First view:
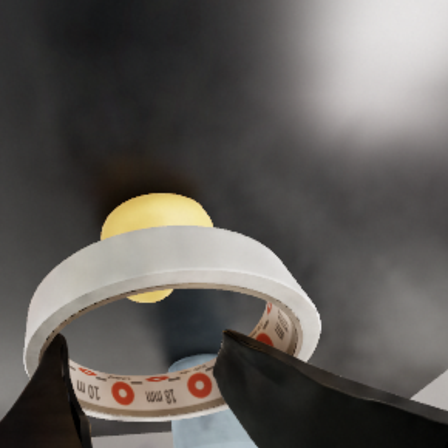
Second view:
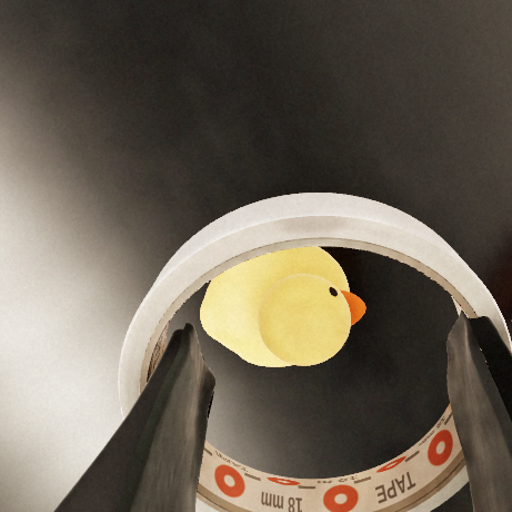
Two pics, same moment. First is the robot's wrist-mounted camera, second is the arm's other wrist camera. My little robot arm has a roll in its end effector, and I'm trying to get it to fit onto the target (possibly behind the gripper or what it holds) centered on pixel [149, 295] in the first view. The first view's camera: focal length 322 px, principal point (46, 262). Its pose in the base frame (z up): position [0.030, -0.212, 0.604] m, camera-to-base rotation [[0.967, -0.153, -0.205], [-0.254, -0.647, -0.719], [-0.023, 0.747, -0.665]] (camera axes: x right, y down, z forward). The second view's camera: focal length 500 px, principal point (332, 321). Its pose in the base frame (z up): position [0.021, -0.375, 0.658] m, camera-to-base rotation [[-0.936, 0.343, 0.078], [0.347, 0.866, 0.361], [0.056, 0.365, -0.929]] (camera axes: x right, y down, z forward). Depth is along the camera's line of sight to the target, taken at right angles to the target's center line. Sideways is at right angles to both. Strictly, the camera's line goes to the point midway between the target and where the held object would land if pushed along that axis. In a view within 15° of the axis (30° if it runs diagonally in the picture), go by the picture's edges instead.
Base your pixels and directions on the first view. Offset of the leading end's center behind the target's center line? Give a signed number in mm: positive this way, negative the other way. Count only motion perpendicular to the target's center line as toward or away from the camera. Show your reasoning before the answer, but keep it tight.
The first view: leading end at (149, 322), target at (149, 295)
The second view: leading end at (318, 366), target at (303, 336)
Let g be the gap along the axis, d the offset away from the first view's camera, and s the offset to the right in the first view
s ≈ -2.3 mm
In the first view it looks 9.6 mm out along the axis: 0.83 g + 0.56 d + 0.01 s = 9.6
In the second view it looks 7.7 mm out along the axis: 0.39 g - 0.82 d + 0.41 s = 7.7
Solving: g = 14.2 mm, d = -3.8 mm
Answer: -3.8
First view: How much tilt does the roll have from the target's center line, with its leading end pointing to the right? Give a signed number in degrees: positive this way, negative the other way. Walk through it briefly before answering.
Leading end at (149, 322)
10 mm back along its center line: (155, 346)
If it were straight, that would be at (155, 348)
The difference has a component of 0.8 px to the right
At about 3.03 px/mm, that's 0.8 / 3.03 = 0.3 mm
Its tail end leans asin(0.3 / 10) = 2° that way, so its leading end points to the left
Answer: -2
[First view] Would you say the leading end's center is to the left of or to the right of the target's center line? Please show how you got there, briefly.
Leading end at (149, 322), target at (149, 295)
Gap along the axis ≈ 14.2 mm
Pushed straight on, it lands at (142, 291)
Its miss has a component of 5.9 px to the left
Scale that way ≈ 2.62 px/mm
Offset = 5.9 / 2.62 = 2.3 mm
Answer: left
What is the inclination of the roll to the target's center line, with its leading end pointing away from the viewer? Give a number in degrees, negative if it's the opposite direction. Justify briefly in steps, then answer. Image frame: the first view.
If it were straight, the roll would be seen about 60° from end-on
It's seen about 54° from end-on
Its tail end leans 60 - 54 = 6° toward the viewer, so its leading end points away from the viewer
Answer: 6
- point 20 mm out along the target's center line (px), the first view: (160, 340)
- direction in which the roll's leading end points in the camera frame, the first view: [0.03, -0.68, 0.74]
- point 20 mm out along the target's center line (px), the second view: (304, 368)
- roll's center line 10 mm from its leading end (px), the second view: (320, 388)
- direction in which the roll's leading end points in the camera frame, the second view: [-0.08, -0.45, 0.89]
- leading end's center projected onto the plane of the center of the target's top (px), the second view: (316, 343)
